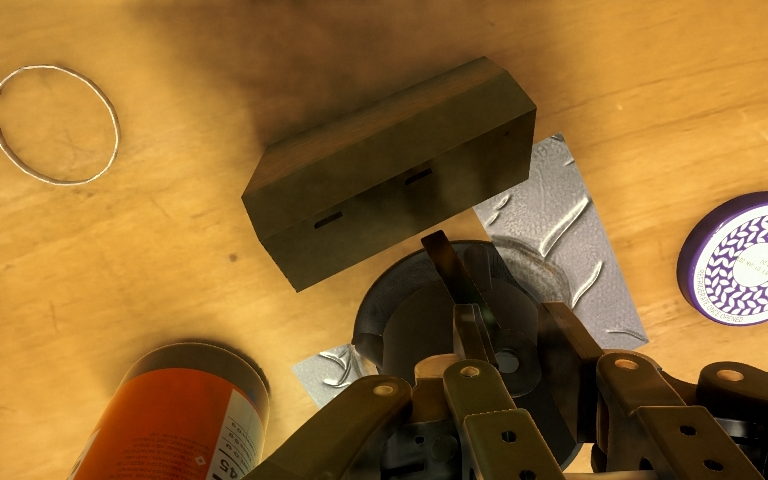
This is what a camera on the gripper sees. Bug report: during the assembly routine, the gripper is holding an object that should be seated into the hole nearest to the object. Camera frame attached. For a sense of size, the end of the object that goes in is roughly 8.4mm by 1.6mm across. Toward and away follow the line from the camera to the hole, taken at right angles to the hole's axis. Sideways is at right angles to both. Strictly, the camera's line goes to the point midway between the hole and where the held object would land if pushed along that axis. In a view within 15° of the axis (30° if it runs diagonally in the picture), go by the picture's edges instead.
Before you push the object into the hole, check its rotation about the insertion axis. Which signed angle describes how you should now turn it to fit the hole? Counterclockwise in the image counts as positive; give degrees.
+6°
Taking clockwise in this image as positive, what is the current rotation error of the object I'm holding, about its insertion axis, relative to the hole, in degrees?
+6°
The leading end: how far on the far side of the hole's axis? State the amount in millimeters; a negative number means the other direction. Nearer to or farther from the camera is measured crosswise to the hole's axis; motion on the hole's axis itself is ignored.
8
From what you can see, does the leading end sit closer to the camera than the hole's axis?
No
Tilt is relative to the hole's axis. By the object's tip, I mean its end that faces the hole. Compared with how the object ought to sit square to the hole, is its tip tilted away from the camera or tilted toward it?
Toward it
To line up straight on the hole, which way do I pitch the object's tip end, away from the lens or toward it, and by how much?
Away from the lens, 3°
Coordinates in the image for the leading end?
(430, 234)
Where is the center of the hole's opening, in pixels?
(418, 176)
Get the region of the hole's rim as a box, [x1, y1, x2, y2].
[405, 167, 432, 185]
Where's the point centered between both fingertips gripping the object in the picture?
(504, 334)
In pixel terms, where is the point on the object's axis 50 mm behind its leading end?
(511, 369)
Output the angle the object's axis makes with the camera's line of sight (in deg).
66°
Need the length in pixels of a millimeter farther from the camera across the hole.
1.6
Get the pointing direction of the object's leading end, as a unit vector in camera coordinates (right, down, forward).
[-0.43, -0.79, 0.44]
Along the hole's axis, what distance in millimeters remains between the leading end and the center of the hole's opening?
16 mm
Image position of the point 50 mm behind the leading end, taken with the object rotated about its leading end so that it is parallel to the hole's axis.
(511, 368)
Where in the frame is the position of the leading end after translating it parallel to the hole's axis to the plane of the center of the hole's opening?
(408, 197)
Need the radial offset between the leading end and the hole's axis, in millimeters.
10 mm
